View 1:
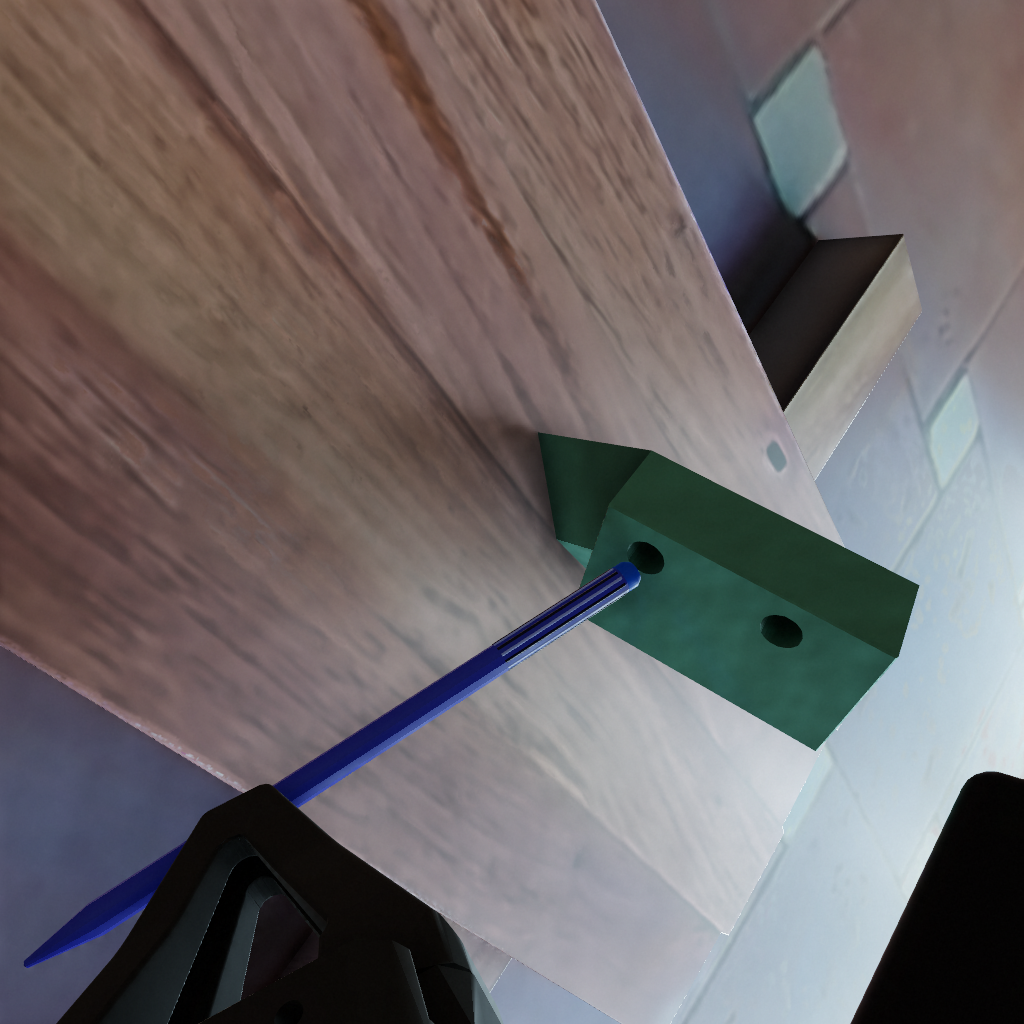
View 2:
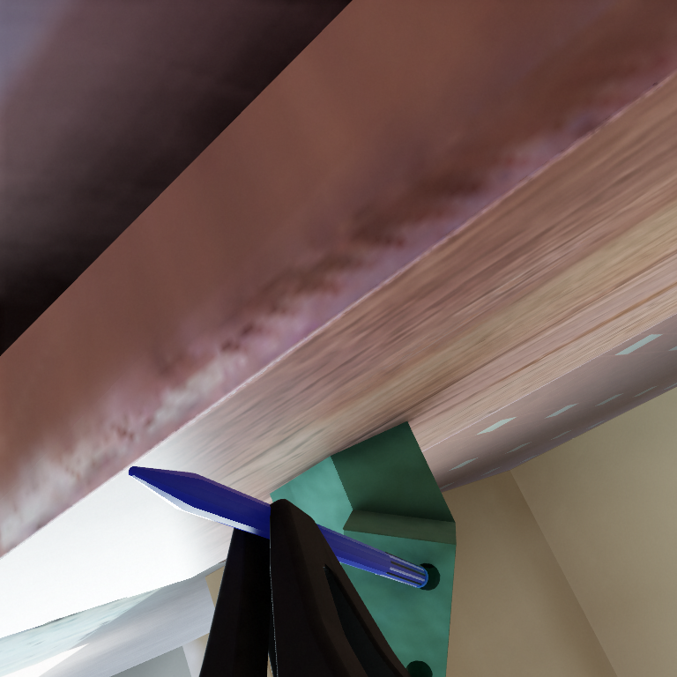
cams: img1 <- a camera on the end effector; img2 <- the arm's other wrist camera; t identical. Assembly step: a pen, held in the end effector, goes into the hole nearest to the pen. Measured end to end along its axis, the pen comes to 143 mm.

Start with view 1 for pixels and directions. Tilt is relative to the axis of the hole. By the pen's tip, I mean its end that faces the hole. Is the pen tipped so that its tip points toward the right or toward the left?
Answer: Its tip points toward the right.
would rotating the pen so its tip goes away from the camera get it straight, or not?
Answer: yes
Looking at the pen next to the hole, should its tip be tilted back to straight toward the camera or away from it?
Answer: Its tip should be tilted back away from the camera.
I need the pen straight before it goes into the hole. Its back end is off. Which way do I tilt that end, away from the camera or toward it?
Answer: Toward the camera.
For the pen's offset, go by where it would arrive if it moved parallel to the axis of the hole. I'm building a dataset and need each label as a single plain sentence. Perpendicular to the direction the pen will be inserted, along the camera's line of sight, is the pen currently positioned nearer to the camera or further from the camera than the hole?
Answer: It is positioned further from the camera.
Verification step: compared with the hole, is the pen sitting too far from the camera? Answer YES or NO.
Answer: YES
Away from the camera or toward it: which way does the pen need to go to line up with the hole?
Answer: toward
